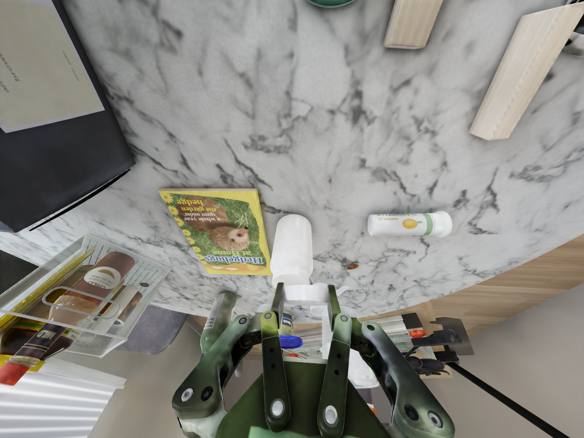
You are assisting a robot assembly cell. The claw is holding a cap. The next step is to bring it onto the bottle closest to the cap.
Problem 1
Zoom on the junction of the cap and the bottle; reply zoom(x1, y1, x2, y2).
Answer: zoom(240, 230, 380, 370)
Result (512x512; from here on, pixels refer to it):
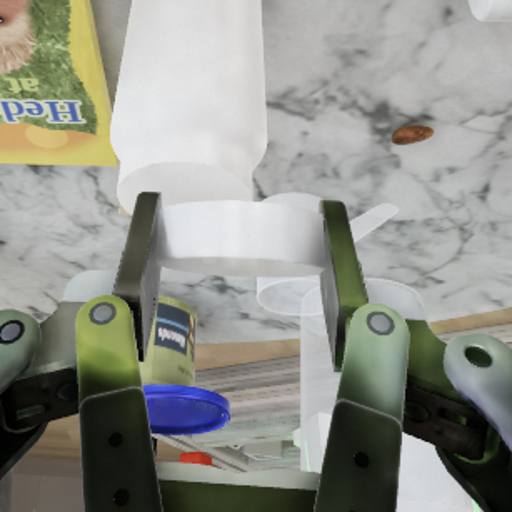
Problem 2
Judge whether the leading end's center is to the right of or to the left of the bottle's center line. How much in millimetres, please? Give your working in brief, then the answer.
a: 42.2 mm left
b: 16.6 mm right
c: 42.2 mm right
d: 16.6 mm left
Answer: Leading end at (241, 217), bottle at (184, 198)
Gap along the axis ≈ 9.5 mm
Pushed straight on, it lands at (240, 186)
Its miss has a component of 56.0 px to the right
Scale that way ≈ 3.37 px/mm
Offset = 56.0 / 3.37 = 16.6 mm
Final answer: b
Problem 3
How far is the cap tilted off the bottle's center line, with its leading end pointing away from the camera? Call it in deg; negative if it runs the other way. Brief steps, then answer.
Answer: If it were straight, the cap would be seen about 63° from end-on
It's seen about 81° from end-on
Its tail end leans 81 - 63 = 18° further from the camera, so its leading end points nearer to the camera
Final answer: -18
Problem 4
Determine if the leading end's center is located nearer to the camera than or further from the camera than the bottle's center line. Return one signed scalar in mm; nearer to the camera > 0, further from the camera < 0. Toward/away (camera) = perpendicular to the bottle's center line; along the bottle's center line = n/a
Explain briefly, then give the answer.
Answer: Leading end at (241, 217), bottle at (184, 198)
Gap along the axis ≈ 9.5 mm
Pushed straight on, it lands at (240, 186)
Its miss has a component of 15.1 px nearer to the camera
Scale that way ≈ 1.75 px/mm
Offset = 15.1 / 1.75 = 8.6 mm
Final answer: 8.6
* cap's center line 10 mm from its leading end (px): (241, 256)
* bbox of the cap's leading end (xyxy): [157, 200, 326, 231]
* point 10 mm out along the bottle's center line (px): (182, 231)
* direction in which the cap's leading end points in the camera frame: [0.05, -0.85, 0.52]
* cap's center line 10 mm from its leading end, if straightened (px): (241, 253)
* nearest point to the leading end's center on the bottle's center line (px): (182, 229)
